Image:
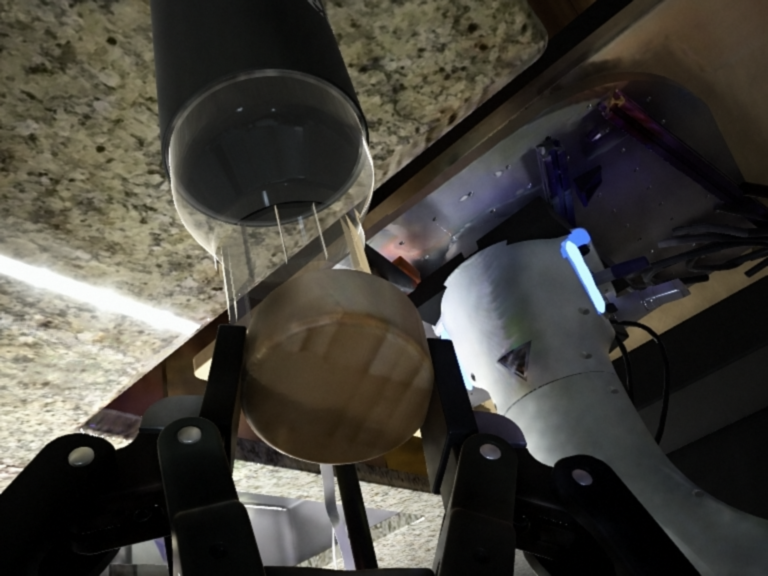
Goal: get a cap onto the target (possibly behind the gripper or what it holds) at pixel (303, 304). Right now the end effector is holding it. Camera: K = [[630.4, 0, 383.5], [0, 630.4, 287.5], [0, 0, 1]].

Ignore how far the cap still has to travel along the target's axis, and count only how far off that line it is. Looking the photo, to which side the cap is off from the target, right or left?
Right
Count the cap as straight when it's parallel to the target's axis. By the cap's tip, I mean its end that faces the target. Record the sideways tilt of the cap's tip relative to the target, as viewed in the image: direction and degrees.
Right, 8°
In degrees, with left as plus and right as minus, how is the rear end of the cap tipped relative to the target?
+8°
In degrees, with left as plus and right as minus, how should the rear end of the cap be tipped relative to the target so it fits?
-8°
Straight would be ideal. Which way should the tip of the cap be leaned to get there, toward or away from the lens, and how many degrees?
Toward the lens, 22°
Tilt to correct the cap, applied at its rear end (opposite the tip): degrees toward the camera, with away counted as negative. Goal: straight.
-22°
